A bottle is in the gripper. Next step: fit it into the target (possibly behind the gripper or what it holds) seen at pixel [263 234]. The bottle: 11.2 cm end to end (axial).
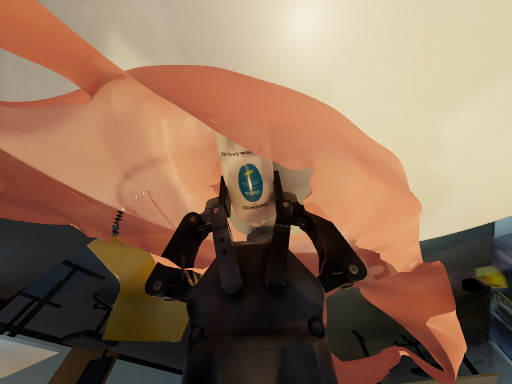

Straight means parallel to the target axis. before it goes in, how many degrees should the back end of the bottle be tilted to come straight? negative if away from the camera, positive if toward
-9°
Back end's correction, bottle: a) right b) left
b
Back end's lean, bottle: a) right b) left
a
